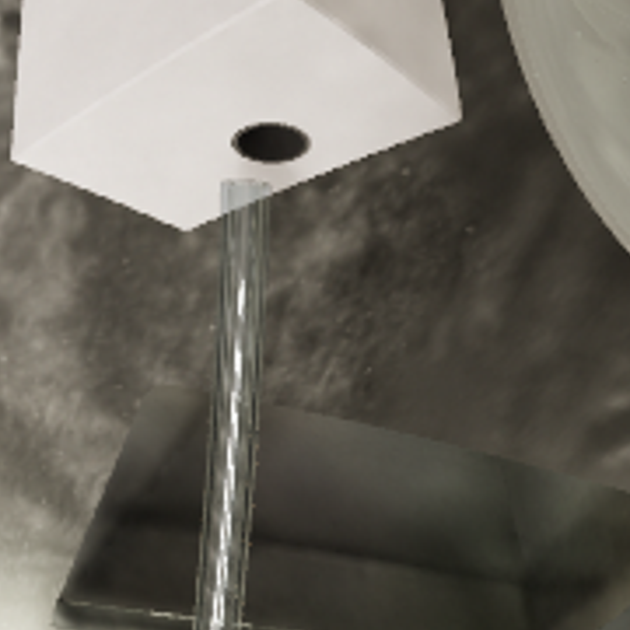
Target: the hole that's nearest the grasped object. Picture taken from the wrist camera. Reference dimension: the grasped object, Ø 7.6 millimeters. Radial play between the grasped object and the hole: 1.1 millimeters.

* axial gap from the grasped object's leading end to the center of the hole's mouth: 4 mm
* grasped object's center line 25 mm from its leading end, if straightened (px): (248, 336)
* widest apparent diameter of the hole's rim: 68 px
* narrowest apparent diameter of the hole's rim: 35 px
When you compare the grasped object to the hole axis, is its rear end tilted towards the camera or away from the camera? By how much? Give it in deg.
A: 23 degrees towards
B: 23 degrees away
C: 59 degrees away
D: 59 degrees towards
B
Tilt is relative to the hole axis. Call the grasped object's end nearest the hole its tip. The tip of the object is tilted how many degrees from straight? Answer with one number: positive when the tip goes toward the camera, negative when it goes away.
+23°
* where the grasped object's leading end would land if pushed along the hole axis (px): (245, 160)
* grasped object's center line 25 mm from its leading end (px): (238, 346)
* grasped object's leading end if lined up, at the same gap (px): (272, 165)
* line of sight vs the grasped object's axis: 83 degrees
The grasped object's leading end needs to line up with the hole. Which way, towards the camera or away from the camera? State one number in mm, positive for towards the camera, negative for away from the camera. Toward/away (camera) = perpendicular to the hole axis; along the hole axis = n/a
5
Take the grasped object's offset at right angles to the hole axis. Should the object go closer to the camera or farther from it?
Closer
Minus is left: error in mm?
-4 mm
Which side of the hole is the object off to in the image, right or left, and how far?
Left, 4 mm
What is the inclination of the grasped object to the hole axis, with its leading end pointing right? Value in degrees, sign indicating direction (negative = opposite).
4
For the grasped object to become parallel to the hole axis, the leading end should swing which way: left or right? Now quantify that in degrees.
4 degrees left
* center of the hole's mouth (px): (271, 143)
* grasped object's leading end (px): (246, 182)
